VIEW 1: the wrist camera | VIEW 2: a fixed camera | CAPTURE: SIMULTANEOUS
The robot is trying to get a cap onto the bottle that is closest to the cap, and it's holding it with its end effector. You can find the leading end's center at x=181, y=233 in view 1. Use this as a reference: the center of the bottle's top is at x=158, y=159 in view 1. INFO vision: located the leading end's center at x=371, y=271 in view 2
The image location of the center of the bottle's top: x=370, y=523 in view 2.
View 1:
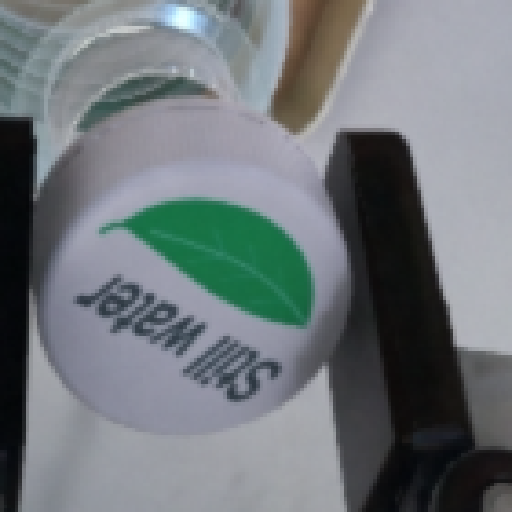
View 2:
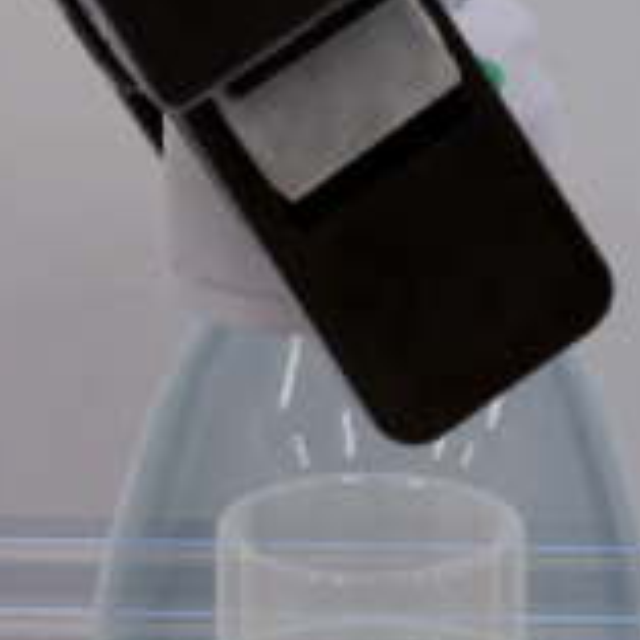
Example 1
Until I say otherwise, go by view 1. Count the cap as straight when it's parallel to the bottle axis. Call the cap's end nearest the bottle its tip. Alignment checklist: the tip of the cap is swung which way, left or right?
right

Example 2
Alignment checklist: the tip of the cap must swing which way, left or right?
left

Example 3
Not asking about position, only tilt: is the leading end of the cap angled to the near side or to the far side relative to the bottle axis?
Near side

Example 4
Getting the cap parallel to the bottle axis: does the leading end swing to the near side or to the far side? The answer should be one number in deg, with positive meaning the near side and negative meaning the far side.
-3
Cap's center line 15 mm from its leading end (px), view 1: x=198, y=305
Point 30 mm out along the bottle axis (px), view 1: x=192, y=266
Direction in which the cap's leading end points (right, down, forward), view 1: [-0.20, -0.35, 0.91]
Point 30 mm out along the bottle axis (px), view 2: x=371, y=176
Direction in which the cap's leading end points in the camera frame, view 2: [0.03, 0.94, 0.33]
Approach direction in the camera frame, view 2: [-0.03, 0.95, 0.32]
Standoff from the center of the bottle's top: 22 mm
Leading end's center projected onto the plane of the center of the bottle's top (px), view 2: x=370, y=522
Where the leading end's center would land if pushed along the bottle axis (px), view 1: x=157, y=159
